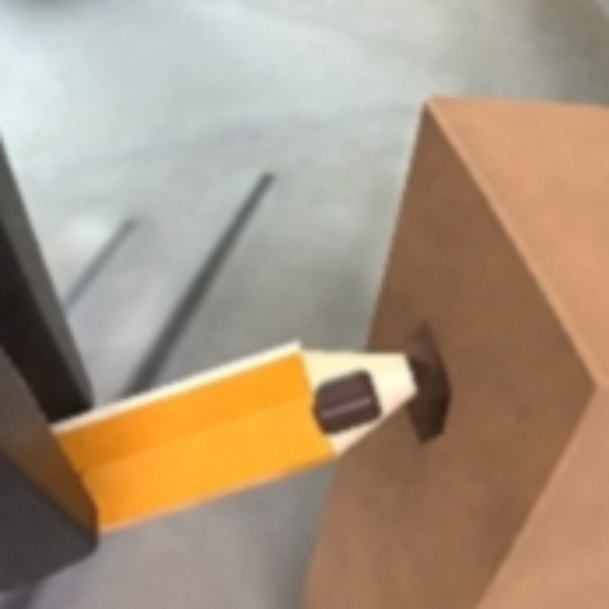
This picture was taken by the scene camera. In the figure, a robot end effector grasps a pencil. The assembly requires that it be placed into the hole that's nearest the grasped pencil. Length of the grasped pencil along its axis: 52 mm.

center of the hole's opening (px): (424, 384)
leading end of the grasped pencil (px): (439, 363)
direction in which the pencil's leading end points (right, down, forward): [0.94, -0.32, -0.09]
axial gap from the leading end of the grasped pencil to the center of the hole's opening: 2 mm
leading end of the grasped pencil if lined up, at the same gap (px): (402, 385)
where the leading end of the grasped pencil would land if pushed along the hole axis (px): (463, 361)

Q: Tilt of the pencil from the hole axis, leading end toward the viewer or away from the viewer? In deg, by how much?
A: 18 degrees toward

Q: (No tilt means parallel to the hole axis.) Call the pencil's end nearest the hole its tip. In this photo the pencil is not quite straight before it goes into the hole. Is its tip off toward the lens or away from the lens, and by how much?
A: Toward the lens, 18°

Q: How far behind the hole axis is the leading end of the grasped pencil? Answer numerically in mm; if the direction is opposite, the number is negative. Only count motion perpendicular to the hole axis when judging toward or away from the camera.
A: -9

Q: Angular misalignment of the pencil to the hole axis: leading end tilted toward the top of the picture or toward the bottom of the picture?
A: up

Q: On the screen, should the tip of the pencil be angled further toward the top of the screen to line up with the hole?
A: No
